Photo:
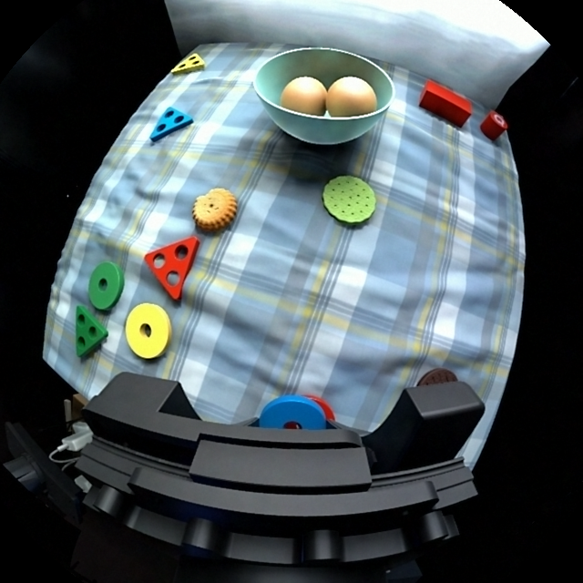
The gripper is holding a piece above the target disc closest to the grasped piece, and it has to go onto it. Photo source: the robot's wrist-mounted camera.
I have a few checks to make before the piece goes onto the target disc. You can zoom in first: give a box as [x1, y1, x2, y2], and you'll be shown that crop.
[230, 340, 380, 490]
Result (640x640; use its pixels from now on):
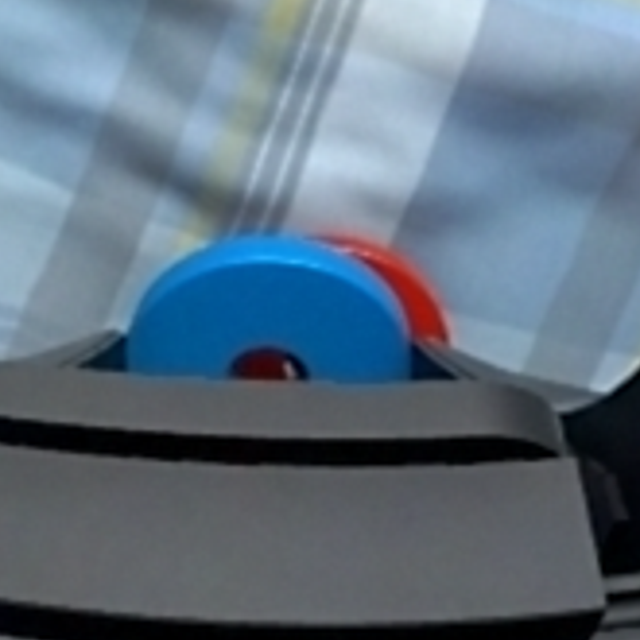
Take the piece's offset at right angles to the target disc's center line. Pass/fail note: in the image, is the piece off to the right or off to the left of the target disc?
Off to the left
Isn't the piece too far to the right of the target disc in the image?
No
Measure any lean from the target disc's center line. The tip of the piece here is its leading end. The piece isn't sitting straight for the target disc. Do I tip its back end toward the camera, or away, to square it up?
Toward
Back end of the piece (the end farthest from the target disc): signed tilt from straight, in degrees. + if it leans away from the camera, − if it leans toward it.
11°
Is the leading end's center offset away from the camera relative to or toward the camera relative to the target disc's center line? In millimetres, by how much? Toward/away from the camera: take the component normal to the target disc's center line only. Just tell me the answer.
toward, 8 mm
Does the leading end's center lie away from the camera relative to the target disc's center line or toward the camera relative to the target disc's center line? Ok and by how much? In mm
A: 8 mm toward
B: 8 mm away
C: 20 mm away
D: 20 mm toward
A
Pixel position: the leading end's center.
(268, 353)
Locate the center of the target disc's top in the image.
(322, 365)
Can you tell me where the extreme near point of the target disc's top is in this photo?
(324, 245)
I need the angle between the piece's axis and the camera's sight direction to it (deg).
34°
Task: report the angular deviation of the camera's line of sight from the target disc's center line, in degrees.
24°
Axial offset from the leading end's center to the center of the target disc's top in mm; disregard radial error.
12 mm
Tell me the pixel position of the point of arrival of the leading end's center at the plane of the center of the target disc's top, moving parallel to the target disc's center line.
(270, 325)
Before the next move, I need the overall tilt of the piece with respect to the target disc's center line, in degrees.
11°
